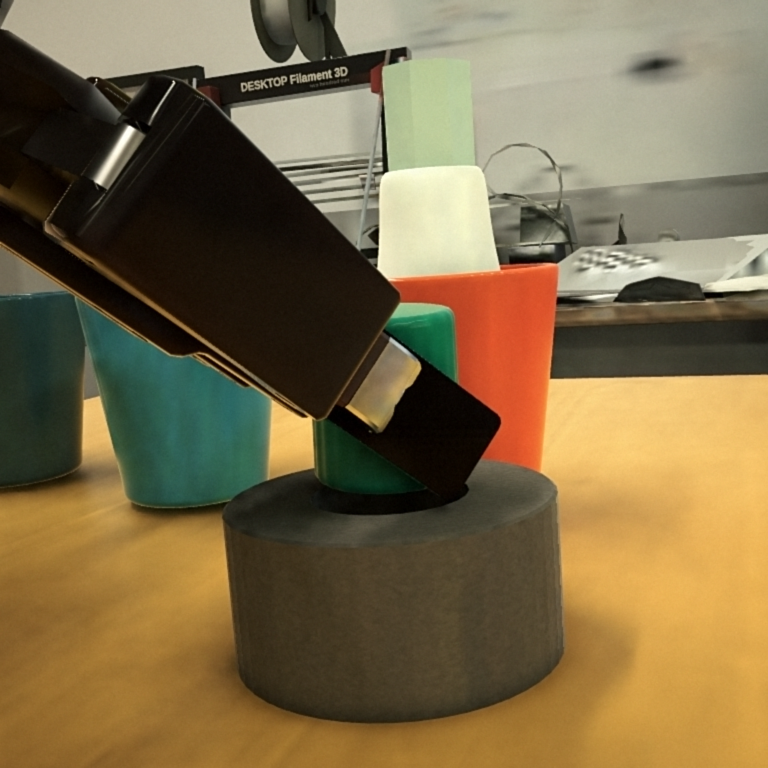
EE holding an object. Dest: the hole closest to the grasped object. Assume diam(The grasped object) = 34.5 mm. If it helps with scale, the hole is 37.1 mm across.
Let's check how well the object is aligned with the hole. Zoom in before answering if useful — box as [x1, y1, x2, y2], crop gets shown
[260, 340, 570, 650]
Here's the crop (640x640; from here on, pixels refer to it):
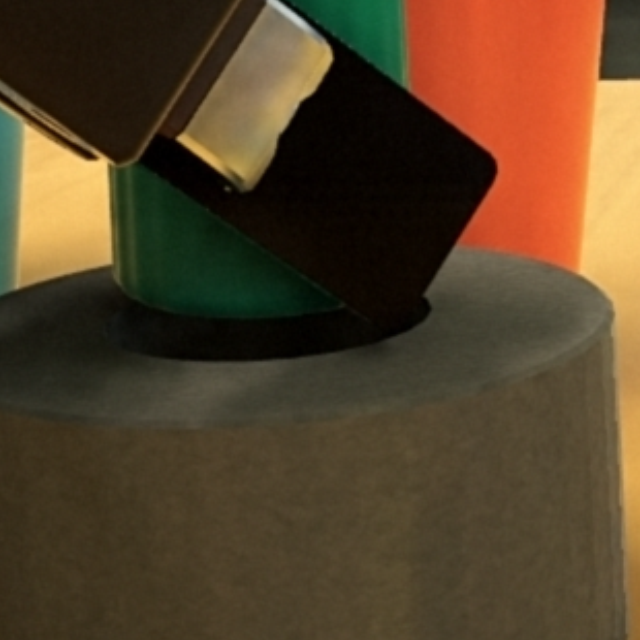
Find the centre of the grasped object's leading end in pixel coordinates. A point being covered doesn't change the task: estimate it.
(267, 275)
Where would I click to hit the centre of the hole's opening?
(267, 315)
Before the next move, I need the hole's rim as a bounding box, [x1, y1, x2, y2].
[102, 276, 432, 362]
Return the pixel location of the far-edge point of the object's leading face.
(264, 235)
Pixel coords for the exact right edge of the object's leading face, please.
(419, 267)
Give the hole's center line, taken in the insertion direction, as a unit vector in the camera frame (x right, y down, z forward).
[0.07, 0.99, 0.14]
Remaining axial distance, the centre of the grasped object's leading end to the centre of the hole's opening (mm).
4.5 mm
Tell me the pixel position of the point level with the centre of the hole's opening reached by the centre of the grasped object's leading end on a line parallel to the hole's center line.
(270, 314)
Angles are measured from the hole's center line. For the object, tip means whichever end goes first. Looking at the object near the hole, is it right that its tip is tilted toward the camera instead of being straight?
No
